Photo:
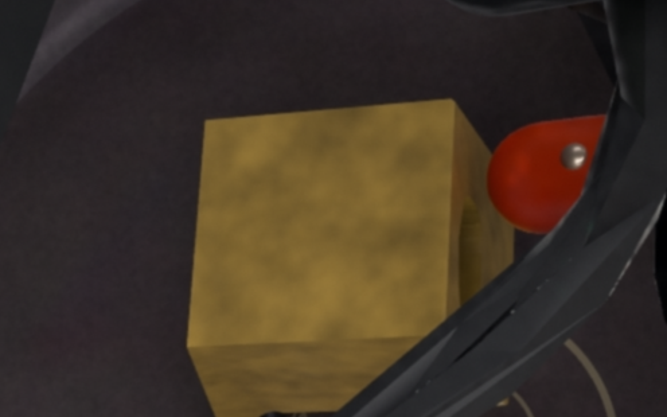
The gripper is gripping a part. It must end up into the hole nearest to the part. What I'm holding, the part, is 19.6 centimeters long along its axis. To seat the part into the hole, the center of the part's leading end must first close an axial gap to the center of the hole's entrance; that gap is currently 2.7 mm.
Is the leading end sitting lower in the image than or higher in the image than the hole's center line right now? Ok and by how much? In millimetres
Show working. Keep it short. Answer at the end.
Leading end at (489, 184), hole at (469, 262)
Gap along the axis ≈ 2.7 mm
Pushed straight in, it lands at (473, 185)
Its miss has a component of 76.4 px toward the top of the picture
Scale that way ≈ 5.8 px/mm
Offset = 76.4 / 5.8 = 13.2 mm
Answer: 13.2 mm higher
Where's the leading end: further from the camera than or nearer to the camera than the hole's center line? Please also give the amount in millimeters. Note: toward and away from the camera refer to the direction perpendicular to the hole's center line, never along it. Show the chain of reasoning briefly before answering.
Leading end at (489, 184), hole at (469, 262)
Gap along the axis ≈ 2.7 mm
Pushed straight in, it lands at (473, 185)
Its miss has a component of 8.8 px further from the camera
Scale that way ≈ 1.54 px/mm
Offset = 8.8 / 1.54 = 5.7 mm
Answer: 5.7 mm further
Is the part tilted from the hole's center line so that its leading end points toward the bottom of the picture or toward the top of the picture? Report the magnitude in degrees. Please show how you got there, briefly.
Leading end at (489, 184)
10 mm back along its center line: (544, 177)
If it were straight, that would be at (545, 180)
The difference has a component of 2.8 px toward the top of the picture
At about 5.84 px/mm, that's 2.8 / 5.84 = 0.5 mm
Its rear end leans asin(0.5 / 10) = 3° that way, so its leading end points toward the bottom of the picture
Answer: 3° down
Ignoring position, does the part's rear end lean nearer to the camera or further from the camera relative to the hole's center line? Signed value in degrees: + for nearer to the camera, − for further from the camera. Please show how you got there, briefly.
If it were straight, the part would be seen about 75° from end-on
It's seen about 71° from end-on
Its rear end leans 75 - 71 = 4° nearer to the camera, so its leading end points further from the camera
Answer: 4
